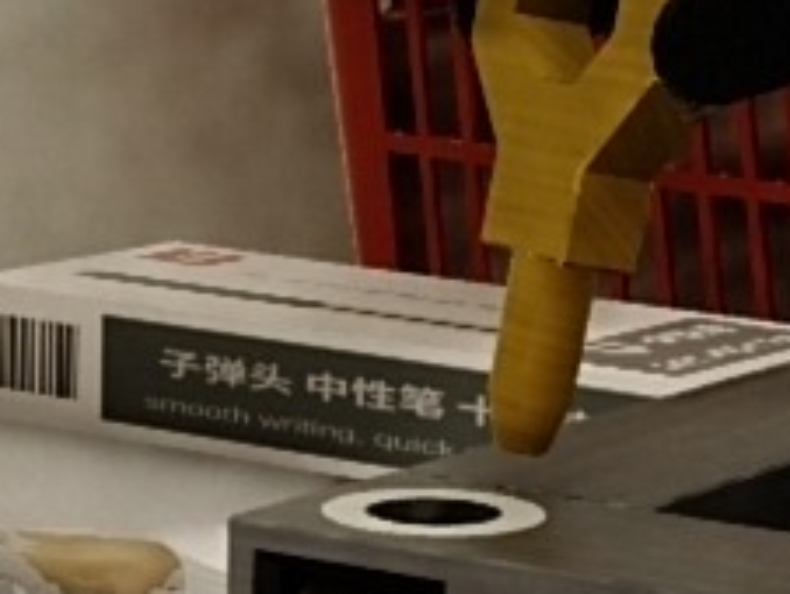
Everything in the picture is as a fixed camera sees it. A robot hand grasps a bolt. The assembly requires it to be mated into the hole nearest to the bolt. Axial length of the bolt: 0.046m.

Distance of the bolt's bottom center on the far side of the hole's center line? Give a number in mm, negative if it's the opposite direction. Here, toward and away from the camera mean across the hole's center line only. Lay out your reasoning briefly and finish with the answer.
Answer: Bottom at [519, 451], hole at [433, 511]
Gap along the axis ≈ 2.7 mm
Pushed straight in, it lands at [518, 491]
Its miss has a component of 23.0 px away from the camera
Scale that way ≈ 3.04 px/mm
Offset = 23.0 / 3.04 = 7.6 mm
So: 7.6
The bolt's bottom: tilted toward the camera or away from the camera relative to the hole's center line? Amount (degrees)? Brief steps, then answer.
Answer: If it were straight, the bolt would be seen about 79° from end-on
It's seen about 84° from end-on
Its tail end leans 84 - 79 = 5° away from the camera, so its bottom points toward the camera
So: 5° toward
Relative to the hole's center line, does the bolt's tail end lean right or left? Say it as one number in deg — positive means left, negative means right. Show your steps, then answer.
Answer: Bottom at [519, 451]
30 mm back along its center line: [601, 22]
If it were straight, that would be at [530, 16]
The difference has a component of 71.7 px right
At about 14.69 px/mm, that's 71.7 / 14.69 = 4.9 mm
Its tail end leans asin(4.9 / 30) = 9° that way, so its bottom points left
So: -9
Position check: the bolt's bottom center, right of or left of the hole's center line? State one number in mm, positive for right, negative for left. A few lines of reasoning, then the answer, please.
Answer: Bottom at [519, 451], hole at [433, 511]
Gap along the axis ≈ 2.7 mm
Pushed straight in, it lands at [518, 491]
Its miss has a component of 84.2 px right
Scale that way ≈ 14.74 px/mm
Offset = 84.2 / 14.74 = 5.7 mm
So: 5.7
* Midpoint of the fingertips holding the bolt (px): [559, 72]
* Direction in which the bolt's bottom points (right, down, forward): [-0.19, 0.98, 0.04]
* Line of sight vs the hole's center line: 78°
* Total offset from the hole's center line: 9.5 mm
